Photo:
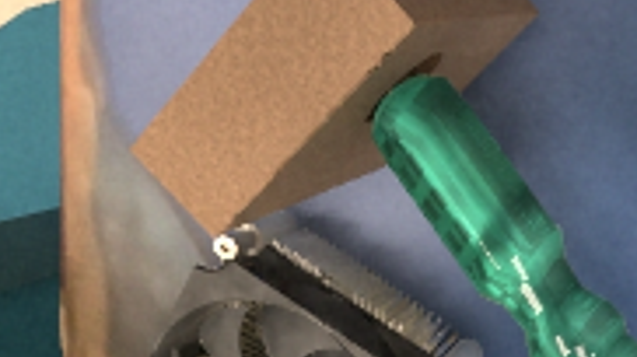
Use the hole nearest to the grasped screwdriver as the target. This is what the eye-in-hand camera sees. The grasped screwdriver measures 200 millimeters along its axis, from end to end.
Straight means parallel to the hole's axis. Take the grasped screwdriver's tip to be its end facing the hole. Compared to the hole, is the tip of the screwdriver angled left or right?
Right.

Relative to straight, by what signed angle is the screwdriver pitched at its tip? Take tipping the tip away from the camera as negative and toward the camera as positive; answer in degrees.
-14°

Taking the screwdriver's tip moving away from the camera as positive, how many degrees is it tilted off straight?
14°

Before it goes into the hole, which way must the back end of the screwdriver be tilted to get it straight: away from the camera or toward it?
The back end must be tilted 14° away from the camera.

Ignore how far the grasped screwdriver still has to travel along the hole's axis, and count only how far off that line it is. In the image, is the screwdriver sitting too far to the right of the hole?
No

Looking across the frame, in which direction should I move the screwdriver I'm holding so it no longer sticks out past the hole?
To the right.

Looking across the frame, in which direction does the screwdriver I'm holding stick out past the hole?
To the left.
